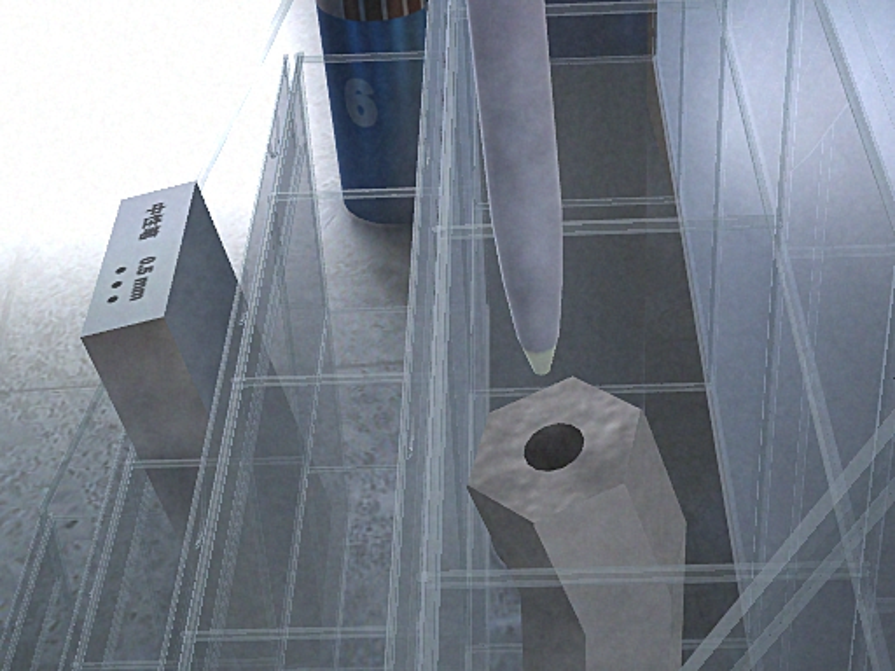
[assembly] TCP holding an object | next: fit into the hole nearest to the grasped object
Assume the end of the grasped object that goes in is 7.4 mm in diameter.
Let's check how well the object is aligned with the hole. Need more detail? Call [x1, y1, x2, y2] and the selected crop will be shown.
[390, 170, 790, 570]
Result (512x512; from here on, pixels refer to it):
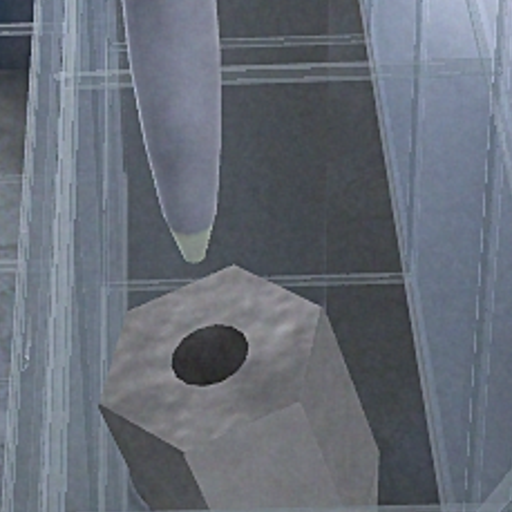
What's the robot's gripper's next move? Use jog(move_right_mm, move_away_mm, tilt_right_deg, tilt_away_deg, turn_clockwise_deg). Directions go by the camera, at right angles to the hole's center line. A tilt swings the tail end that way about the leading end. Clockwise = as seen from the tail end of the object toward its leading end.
jog(-3.1, -4.1, -14, -2, 0)
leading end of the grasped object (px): (194, 256)
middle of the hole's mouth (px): (209, 355)
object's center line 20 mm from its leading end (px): (181, 126)
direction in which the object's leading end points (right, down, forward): [0.11, 0.78, 0.62]
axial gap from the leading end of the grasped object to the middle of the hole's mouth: 13.0 mm
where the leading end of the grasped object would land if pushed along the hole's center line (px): (223, 324)
